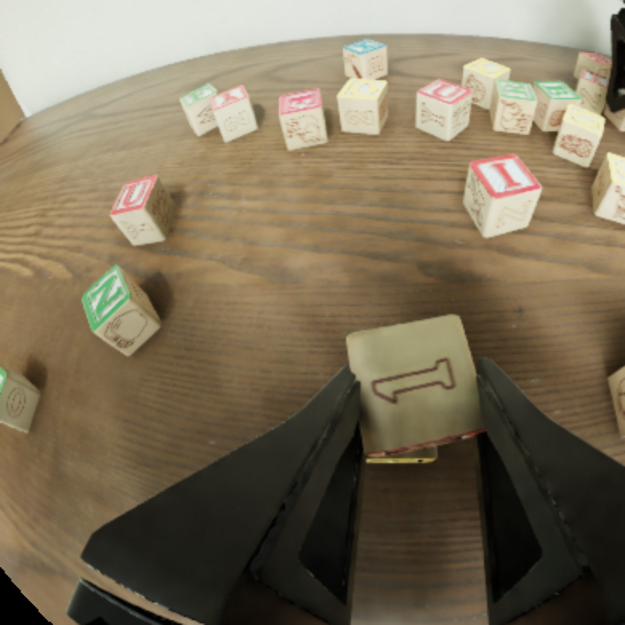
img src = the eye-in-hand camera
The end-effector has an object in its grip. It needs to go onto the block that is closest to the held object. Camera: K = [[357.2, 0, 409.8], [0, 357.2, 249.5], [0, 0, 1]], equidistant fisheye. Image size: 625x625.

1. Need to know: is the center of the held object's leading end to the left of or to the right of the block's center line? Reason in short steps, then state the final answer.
Leading end at [413, 402], block at [390, 414]
Gap along the axis ≈ 8.3 mm
Pushed straight on, it lands at [412, 407]
Its miss has a component of 22.4 px to the right
Scale that way ≈ 3.03 px/mm
Offset = 22.4 / 3.03 = 7.4 mm
Answer: right

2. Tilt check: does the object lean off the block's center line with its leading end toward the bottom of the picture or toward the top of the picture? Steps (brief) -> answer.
Leading end at [413, 402]
30 mm back along its center line: [416, 380]
If it were straight, that would be at [415, 376]
The difference has a component of 4.4 px toward the bottom of the picture
At about 4.05 px/mm, that's 4.4 / 4.05 = 1.1 mm
Its rear end leans asin(1.1 / 30) = 2° that way, so its leading end points toward the top of the picture
Answer: up

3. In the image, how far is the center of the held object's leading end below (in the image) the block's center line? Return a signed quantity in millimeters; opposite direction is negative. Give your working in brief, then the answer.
Leading end at [413, 402], block at [390, 414]
Gap along the axis ≈ 8.3 mm
Pushed straight on, it lands at [412, 407]
Its miss has a component of 7.3 px toward the top of the picture
Scale that way ≈ 2.88 px/mm
Offset = 7.3 / 2.88 = 2.5 mm
Answer: -2.5

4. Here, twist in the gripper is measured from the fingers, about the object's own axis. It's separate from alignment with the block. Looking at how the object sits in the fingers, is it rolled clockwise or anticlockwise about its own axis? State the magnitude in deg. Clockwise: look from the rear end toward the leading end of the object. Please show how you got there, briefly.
Across its leading end, its midline runs from [367, 410] to [457, 392]
Square in the fingers, that would run from [366, 401] to [459, 402]
So it's rolled about 12° anticlockwise
Answer: anticlockwise, 12 deg

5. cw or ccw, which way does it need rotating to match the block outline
cw
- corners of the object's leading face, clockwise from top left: [359, 365], [446, 349], [469, 438], [376, 457]
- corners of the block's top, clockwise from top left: [347, 371], [431, 370], [436, 458], [345, 459]
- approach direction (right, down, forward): [-0.01, 0.60, 0.80]
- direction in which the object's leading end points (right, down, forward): [-0.02, 0.57, 0.82]
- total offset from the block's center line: 7.8 mm
